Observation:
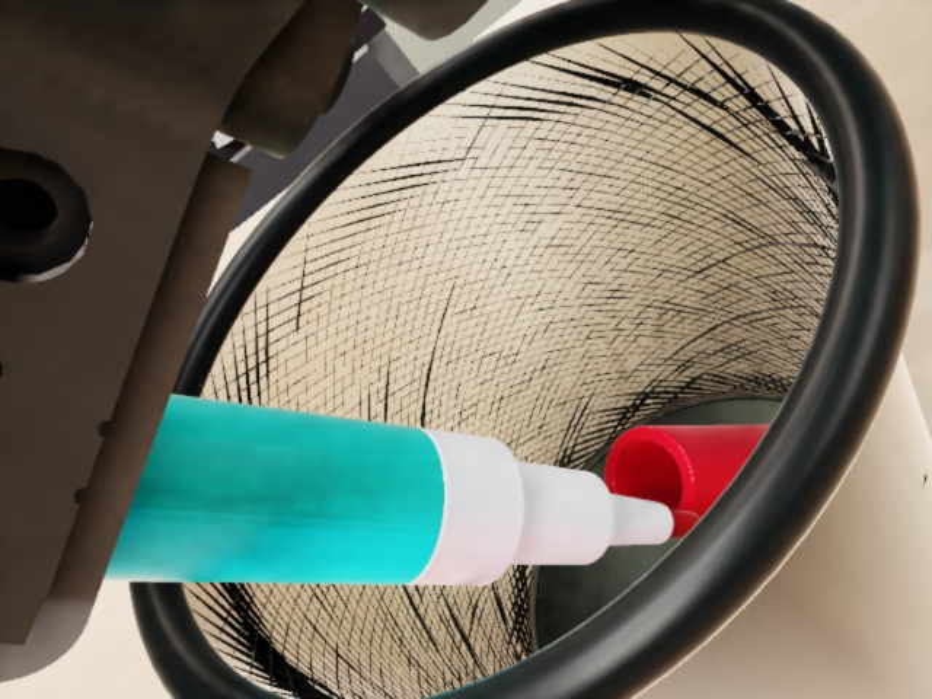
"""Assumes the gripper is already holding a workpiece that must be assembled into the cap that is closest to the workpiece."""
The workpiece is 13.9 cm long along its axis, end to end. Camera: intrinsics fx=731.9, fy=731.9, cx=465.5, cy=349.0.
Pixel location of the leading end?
(696, 525)
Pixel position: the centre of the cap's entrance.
(646, 481)
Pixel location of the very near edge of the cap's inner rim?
(680, 475)
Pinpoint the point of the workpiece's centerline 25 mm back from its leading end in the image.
(549, 514)
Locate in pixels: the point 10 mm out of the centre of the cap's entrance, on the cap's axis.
(601, 487)
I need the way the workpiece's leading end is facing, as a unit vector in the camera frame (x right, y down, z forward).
[0.84, 0.17, 0.51]
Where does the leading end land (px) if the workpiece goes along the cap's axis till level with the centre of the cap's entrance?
(715, 521)
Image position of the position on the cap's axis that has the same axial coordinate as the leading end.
(627, 484)
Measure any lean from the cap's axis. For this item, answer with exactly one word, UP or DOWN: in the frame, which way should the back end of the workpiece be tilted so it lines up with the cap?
DOWN
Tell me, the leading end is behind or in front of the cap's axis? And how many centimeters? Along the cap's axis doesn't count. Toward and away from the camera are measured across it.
in front, 1.0 cm
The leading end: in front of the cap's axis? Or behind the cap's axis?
in front
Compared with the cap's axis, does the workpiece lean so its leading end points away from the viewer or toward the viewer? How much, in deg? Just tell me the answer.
toward, 4 deg
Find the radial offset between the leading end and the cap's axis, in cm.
1.2 cm
